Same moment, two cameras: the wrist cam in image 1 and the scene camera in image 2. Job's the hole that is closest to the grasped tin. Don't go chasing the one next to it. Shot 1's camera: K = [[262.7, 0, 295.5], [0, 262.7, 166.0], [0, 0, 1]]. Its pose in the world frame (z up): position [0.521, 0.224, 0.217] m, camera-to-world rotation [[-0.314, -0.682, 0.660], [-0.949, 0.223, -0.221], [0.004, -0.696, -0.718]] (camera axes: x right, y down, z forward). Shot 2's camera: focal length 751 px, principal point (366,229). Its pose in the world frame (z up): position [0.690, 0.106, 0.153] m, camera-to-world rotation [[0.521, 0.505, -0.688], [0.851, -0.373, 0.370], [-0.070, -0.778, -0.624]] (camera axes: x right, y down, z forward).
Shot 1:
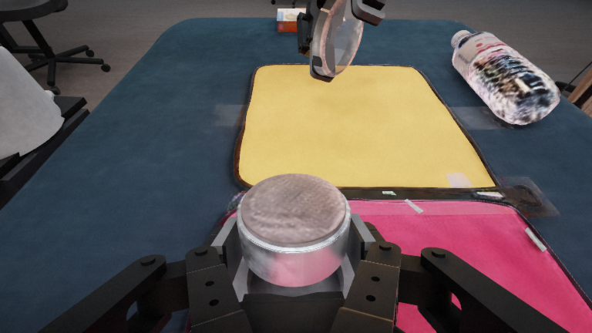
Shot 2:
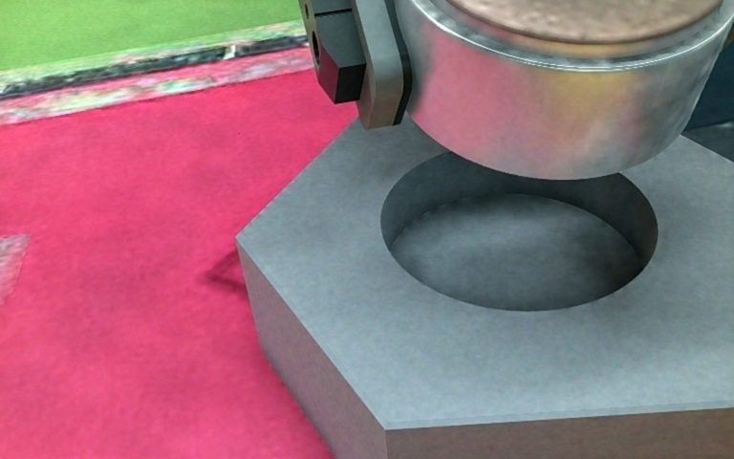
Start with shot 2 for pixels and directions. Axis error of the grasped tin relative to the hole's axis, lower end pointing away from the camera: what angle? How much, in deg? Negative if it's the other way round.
12.0

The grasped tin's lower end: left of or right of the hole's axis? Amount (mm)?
right, 3 mm

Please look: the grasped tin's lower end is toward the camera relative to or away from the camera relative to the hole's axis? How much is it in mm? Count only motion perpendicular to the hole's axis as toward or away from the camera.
toward, 4 mm
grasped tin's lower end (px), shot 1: (294,240)
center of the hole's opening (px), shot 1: (295,276)
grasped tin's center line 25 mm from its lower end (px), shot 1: (293,206)
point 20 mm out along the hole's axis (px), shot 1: (295,263)
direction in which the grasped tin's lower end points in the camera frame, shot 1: [0.01, 0.84, 0.54]
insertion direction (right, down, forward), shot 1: [0.00, 0.70, 0.72]
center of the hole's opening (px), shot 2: (515,215)
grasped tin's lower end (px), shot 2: (539,71)
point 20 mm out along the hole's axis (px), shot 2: (520,142)
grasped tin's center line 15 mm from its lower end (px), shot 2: (554,6)
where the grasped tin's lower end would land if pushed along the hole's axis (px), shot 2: (526,227)
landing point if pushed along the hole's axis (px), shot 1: (294,268)

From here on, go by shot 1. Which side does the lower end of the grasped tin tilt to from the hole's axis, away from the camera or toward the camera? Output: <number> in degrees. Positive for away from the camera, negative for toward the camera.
-13.5

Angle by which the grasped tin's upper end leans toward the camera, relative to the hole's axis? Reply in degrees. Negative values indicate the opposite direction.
-13.5
